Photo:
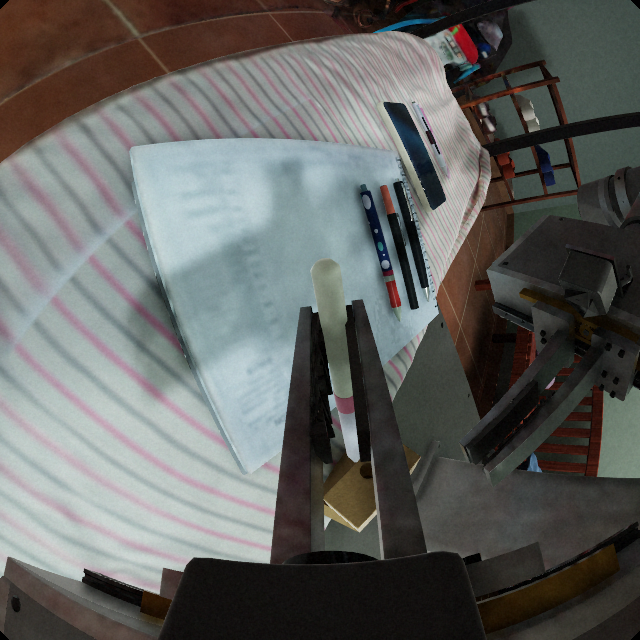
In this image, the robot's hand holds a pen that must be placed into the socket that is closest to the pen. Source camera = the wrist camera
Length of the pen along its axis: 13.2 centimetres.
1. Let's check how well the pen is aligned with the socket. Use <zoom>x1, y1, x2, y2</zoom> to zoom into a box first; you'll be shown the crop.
<zoom>300, 410, 400, 510</zoom>
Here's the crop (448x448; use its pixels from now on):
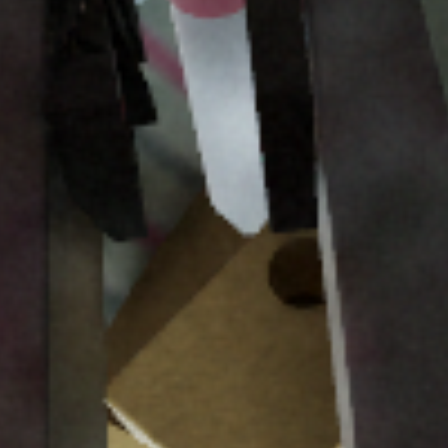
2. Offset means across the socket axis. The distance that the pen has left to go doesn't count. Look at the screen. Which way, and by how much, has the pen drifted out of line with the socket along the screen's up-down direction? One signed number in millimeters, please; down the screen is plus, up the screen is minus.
-2.4 mm
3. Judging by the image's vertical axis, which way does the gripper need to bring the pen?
Down
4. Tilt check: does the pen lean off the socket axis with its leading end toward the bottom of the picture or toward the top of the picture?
Down
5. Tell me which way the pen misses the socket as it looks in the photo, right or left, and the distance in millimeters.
Left, 7.5 millimeters
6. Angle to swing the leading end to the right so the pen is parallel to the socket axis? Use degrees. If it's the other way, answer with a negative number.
-1
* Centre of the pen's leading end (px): (250, 224)
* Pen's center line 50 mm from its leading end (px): (222, 40)
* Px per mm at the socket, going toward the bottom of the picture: 6.4
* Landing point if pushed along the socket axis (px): (254, 261)
